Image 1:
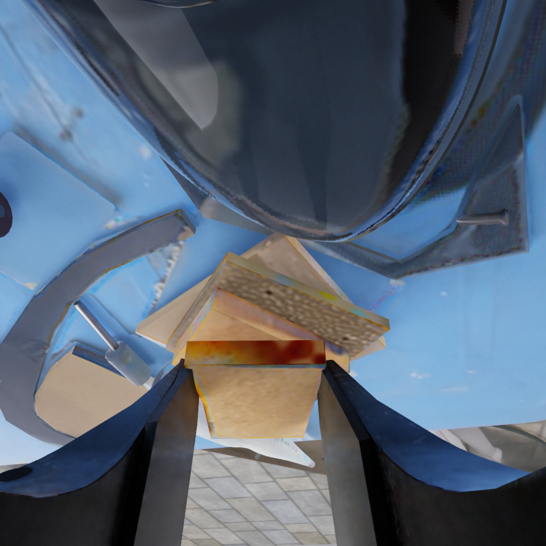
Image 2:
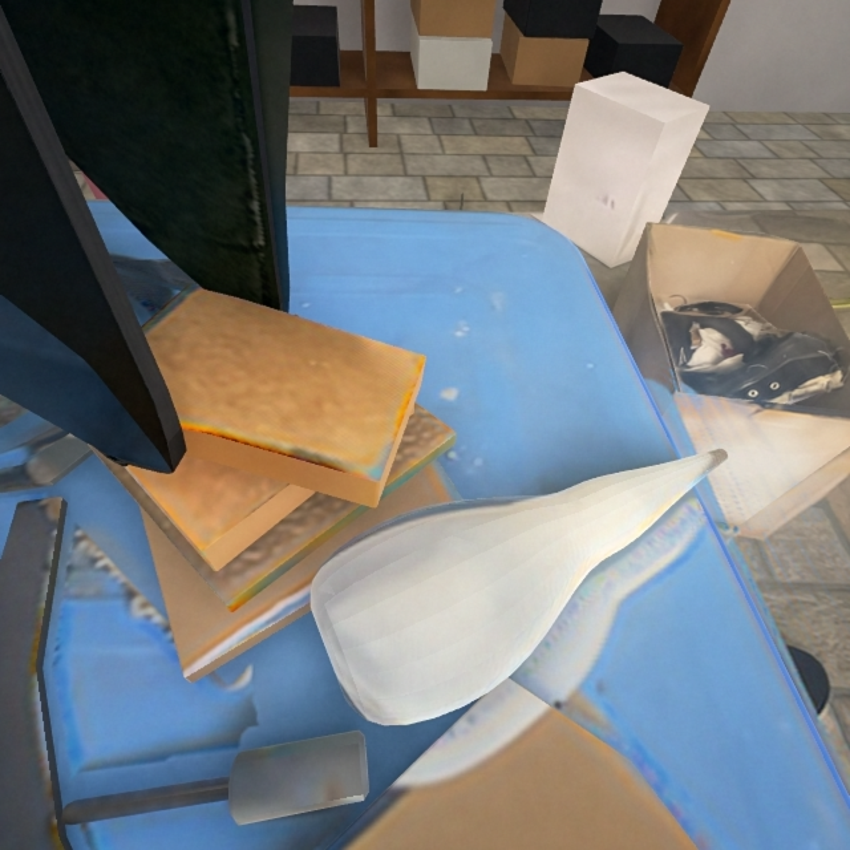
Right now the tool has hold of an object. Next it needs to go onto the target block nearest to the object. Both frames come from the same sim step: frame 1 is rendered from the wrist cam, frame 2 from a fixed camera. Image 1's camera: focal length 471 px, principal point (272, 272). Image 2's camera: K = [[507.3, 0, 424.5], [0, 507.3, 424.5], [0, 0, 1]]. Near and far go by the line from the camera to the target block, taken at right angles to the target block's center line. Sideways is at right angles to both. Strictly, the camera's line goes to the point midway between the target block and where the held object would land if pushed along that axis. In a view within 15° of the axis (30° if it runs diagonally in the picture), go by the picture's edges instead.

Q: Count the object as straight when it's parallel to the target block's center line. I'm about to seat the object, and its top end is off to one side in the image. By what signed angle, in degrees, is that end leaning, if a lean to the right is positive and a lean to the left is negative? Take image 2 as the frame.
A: 6°
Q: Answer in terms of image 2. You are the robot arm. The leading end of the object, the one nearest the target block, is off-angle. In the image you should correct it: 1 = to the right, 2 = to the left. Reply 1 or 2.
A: 1
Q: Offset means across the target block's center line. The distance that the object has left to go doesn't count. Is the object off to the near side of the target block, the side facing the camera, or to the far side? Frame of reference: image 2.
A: near
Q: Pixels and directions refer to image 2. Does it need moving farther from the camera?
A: Yes.
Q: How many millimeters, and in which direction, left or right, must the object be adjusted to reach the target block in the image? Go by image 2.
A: 0.7 mm, left
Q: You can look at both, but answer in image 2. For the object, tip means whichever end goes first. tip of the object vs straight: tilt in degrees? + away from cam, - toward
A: -2°
